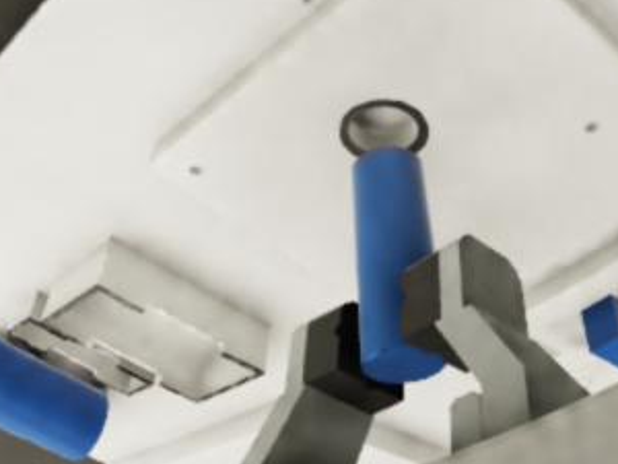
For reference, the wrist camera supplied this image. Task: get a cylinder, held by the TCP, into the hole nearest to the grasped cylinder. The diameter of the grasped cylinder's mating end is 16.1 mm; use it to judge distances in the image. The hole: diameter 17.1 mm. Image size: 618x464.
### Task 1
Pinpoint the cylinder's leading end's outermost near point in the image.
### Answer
(386, 144)

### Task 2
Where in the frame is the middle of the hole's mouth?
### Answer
(383, 132)

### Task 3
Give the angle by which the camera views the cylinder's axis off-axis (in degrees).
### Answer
50

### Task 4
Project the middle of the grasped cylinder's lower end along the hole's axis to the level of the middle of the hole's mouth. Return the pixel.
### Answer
(385, 115)

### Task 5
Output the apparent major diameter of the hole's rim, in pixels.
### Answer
70

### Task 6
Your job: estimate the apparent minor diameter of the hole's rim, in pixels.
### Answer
50

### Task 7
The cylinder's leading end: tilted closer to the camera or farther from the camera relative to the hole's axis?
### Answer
Closer

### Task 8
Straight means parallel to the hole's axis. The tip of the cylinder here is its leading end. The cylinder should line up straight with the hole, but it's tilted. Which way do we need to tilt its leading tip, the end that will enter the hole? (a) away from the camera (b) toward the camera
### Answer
a

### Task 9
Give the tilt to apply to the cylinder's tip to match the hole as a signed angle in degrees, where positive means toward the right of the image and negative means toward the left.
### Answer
+4°

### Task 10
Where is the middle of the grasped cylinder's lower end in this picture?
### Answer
(386, 168)

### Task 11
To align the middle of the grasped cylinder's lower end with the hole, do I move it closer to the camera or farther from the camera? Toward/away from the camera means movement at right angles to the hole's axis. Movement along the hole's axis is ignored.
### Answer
Farther

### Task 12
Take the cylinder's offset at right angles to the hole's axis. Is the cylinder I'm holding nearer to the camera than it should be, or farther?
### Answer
It's nearer than it should be.

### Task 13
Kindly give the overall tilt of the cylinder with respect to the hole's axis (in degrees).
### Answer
5
